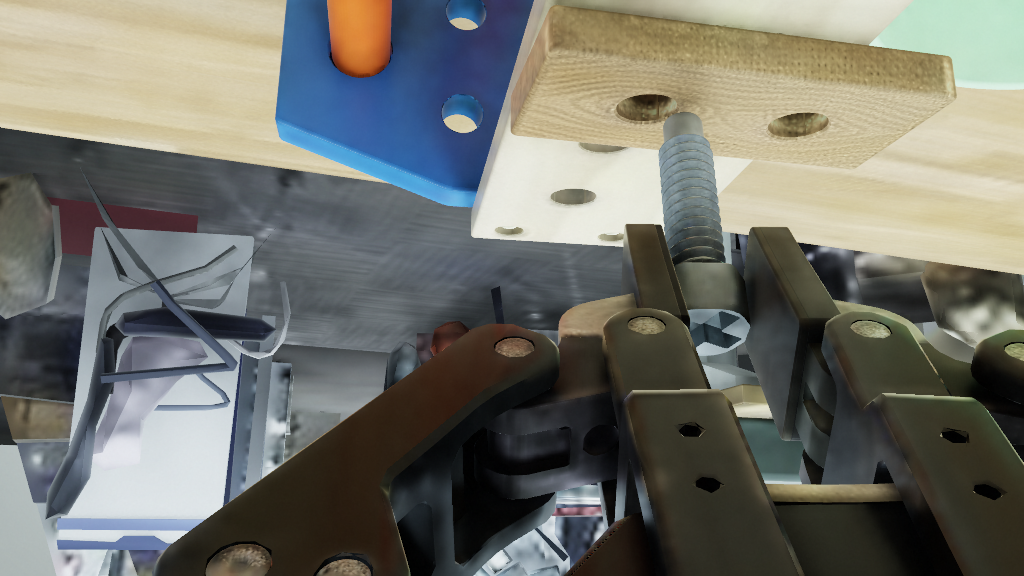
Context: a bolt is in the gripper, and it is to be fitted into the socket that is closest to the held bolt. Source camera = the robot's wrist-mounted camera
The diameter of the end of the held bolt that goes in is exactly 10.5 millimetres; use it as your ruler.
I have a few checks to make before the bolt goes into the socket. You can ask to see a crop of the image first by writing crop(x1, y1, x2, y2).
crop(540, 50, 800, 310)
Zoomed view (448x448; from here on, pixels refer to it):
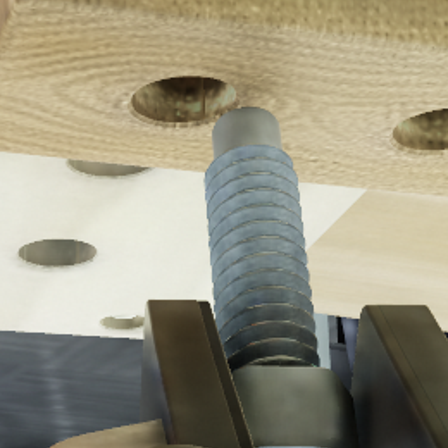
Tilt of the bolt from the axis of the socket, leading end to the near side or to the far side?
Far side
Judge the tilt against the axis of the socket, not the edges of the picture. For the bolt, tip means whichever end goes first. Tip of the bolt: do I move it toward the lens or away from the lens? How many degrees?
Toward the lens, 18°
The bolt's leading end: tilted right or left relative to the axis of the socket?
Left
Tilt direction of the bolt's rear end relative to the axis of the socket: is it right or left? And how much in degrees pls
2 deg right
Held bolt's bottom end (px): (245, 128)
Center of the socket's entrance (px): (183, 102)
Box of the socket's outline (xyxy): [130, 78, 236, 125]
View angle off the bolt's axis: 47 deg
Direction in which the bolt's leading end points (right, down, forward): [0.03, -0.83, 0.55]
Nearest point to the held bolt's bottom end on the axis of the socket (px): (184, 134)
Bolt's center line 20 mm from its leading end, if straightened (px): (251, 278)
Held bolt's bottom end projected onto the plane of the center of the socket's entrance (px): (244, 96)
